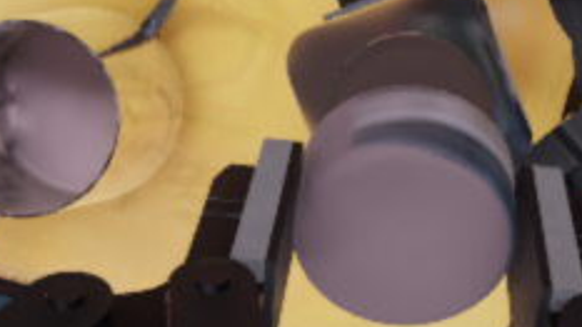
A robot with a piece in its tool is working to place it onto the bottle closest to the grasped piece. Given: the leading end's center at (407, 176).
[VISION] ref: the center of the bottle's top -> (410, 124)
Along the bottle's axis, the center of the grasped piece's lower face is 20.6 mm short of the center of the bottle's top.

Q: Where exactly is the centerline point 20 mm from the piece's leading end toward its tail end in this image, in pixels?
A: (404, 241)
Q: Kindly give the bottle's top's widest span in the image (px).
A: 155 px
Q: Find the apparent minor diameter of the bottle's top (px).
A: 152 px
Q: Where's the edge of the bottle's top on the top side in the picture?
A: (410, 46)
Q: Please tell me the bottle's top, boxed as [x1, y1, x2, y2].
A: [332, 47, 487, 200]
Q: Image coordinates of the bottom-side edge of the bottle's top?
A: (410, 201)
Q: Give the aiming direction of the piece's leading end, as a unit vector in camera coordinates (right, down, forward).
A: [0.00, -0.45, 0.89]
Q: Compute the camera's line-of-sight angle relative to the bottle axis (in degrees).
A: 4°
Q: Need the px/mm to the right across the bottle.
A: 4.9
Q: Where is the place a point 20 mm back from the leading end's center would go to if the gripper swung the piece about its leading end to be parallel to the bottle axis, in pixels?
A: (405, 191)
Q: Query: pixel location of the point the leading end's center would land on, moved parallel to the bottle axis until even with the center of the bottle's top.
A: (408, 164)
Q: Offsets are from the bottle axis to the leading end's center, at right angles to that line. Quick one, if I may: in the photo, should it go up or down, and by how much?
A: Up, 8.2 mm
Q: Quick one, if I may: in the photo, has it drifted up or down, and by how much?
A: Down, 8.2 mm
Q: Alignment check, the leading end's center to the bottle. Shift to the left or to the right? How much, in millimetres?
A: right, 0.3 mm
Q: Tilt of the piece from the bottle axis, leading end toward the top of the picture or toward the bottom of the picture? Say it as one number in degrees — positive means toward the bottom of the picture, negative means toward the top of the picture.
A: -26
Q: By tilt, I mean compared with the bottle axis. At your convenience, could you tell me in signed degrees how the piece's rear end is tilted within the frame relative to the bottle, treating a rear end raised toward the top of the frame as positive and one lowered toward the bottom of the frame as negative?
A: -26°
